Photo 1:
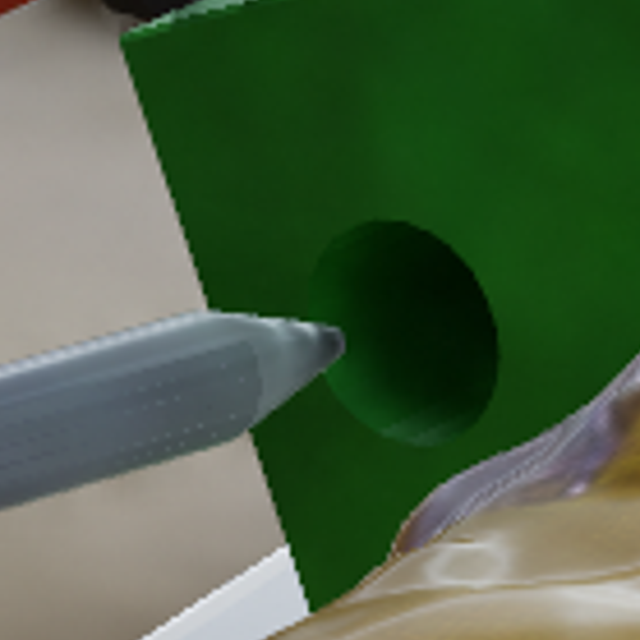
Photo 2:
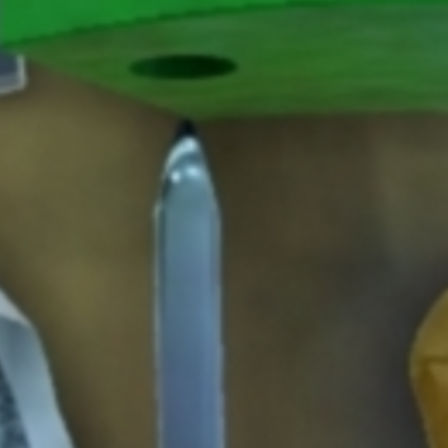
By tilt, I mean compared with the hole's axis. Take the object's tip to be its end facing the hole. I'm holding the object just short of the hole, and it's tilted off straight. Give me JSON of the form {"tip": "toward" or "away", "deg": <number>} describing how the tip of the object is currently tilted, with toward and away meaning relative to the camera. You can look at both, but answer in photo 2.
{"tip": "away", "deg": 6}
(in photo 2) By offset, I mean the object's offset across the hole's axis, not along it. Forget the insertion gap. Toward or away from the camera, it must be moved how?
Away from the camera
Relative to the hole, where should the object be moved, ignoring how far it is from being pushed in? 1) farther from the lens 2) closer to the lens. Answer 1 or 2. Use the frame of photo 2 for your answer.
1
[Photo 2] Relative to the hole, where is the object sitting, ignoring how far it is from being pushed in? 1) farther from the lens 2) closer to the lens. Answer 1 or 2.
2
